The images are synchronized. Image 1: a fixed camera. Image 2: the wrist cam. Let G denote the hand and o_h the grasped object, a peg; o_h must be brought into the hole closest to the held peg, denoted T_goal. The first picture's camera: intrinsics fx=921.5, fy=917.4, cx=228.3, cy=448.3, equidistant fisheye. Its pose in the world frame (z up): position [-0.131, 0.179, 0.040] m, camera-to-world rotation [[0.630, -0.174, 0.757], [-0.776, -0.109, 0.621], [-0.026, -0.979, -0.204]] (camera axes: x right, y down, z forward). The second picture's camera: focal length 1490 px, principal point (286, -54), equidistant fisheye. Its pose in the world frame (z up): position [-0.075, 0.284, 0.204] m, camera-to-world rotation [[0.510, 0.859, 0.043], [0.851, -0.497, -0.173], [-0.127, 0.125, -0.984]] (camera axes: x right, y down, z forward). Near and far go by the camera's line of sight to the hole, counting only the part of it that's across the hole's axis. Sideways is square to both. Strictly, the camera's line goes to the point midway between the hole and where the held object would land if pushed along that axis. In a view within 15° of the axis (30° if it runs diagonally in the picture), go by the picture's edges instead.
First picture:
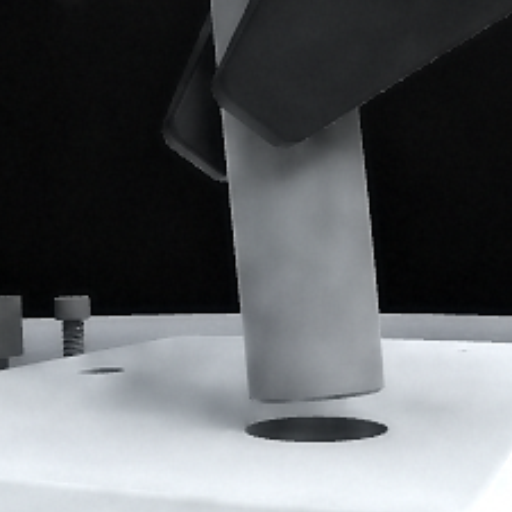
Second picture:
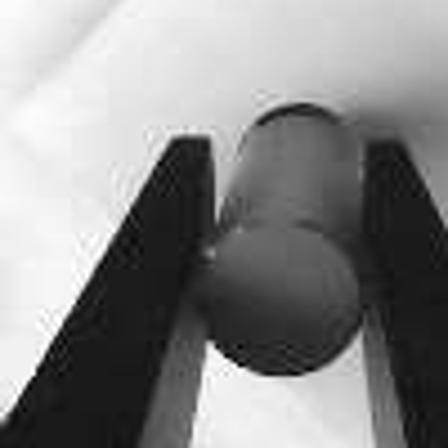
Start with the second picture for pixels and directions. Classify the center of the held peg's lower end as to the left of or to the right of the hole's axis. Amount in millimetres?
0 mm
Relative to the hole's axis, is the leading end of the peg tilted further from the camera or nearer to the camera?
further
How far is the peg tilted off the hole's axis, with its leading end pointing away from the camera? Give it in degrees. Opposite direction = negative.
+4
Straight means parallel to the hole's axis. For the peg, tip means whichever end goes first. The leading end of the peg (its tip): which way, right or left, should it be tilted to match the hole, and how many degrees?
Right, 4°
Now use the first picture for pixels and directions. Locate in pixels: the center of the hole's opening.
(316, 427)
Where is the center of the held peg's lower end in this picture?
(317, 395)
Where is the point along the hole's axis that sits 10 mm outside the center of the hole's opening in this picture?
(315, 343)
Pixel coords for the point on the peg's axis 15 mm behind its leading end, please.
(305, 268)
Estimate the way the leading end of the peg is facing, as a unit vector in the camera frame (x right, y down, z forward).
[0.09, 0.99, 0.14]
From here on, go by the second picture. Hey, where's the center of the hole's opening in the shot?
(302, 167)
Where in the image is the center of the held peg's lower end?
(297, 176)
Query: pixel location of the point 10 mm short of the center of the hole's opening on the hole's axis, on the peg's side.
(292, 189)
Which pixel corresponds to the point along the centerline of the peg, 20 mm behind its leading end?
(291, 218)
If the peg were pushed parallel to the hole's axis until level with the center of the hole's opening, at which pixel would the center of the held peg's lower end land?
(301, 168)
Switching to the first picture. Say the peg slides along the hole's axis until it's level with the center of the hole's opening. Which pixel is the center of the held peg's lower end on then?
(317, 427)
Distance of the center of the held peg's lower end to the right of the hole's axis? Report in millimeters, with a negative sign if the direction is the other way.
0
